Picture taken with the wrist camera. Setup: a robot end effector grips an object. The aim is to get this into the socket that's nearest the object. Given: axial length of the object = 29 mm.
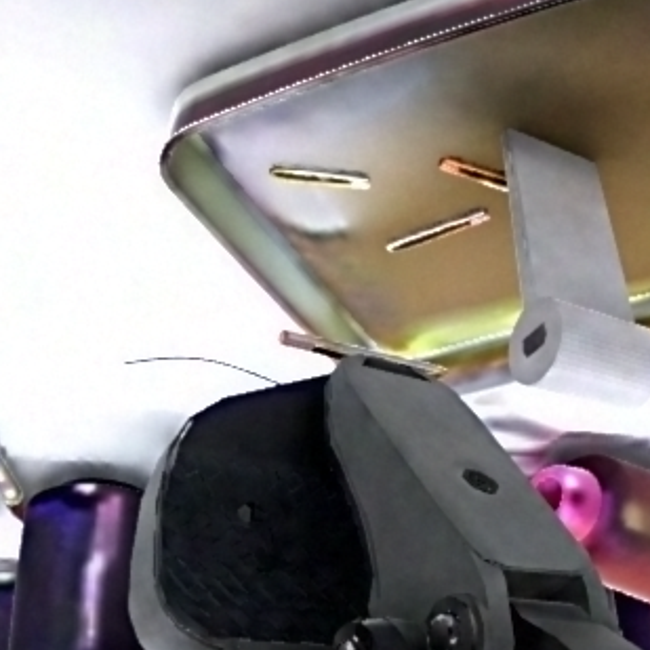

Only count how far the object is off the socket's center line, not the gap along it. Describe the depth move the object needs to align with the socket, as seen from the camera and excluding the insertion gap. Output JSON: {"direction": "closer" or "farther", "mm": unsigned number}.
{"direction": "farther", "mm": 6.2}
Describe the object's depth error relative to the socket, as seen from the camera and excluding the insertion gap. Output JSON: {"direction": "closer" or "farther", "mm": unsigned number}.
{"direction": "closer", "mm": 6.2}
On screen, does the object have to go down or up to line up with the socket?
Up
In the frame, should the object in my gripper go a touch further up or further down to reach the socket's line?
up
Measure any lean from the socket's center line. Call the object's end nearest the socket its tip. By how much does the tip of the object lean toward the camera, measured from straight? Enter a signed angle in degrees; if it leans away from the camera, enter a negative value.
-7°
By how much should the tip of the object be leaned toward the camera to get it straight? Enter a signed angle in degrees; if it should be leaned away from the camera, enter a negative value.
7°
